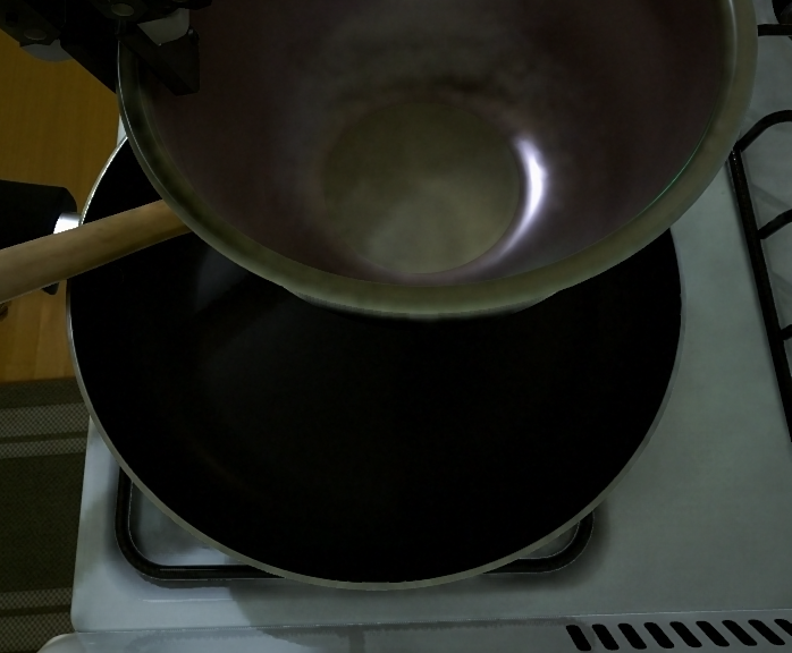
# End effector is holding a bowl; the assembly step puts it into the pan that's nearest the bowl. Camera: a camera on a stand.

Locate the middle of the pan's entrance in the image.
(375, 264)
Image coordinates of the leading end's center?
(420, 185)
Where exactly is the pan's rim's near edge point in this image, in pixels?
(347, 581)
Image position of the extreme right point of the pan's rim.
(680, 286)
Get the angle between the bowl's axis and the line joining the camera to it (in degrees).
31°
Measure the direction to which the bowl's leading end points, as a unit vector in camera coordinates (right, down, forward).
[0.07, 0.34, 0.94]
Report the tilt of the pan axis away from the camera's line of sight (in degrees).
24°
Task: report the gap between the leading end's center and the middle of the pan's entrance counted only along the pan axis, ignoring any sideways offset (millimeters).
33.6 mm
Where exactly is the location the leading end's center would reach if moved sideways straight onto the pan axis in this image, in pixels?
(375, 228)
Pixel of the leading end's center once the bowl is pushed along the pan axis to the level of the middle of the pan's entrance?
(415, 224)
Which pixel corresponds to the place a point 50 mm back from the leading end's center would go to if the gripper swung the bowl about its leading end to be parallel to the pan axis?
(430, 107)
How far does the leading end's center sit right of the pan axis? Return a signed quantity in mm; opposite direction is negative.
16.1
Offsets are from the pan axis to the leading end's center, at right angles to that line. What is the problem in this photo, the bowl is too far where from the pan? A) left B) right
B
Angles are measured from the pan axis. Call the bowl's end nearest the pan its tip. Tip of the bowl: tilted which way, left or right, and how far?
3° to the right
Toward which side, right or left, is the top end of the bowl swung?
left
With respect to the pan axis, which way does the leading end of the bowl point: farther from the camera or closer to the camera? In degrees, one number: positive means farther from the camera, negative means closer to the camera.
-1
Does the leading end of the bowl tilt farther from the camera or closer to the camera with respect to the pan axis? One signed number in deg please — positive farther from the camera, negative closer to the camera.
-1
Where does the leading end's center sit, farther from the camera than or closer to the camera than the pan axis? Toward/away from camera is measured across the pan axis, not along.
Farther
